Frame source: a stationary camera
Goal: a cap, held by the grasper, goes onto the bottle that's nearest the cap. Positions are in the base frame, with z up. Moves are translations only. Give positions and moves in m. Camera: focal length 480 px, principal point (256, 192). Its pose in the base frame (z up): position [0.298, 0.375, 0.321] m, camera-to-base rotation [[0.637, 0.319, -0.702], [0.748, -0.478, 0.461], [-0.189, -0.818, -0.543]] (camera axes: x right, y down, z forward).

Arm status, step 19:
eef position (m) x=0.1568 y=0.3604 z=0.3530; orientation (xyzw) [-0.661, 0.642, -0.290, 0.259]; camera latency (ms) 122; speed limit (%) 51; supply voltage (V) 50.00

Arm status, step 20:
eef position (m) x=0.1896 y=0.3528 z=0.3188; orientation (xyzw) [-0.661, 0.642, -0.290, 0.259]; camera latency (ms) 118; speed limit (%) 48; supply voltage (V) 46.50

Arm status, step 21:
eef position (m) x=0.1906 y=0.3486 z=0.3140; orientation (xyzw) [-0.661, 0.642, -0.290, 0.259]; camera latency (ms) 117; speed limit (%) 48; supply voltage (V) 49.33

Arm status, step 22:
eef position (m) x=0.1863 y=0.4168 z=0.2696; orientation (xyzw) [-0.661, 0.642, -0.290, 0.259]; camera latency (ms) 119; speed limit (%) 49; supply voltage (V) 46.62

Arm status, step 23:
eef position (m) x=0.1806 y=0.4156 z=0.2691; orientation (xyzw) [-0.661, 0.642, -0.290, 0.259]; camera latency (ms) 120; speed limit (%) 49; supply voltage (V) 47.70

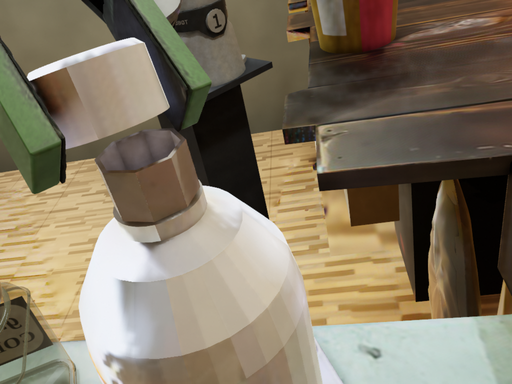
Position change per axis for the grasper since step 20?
x=-0.0090 y=0.0628 z=-0.0497
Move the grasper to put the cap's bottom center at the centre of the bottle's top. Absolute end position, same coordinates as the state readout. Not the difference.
x=0.1809 y=0.4203 z=0.2597
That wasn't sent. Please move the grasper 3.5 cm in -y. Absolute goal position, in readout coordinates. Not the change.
x=0.1806 y=0.3806 z=0.2691
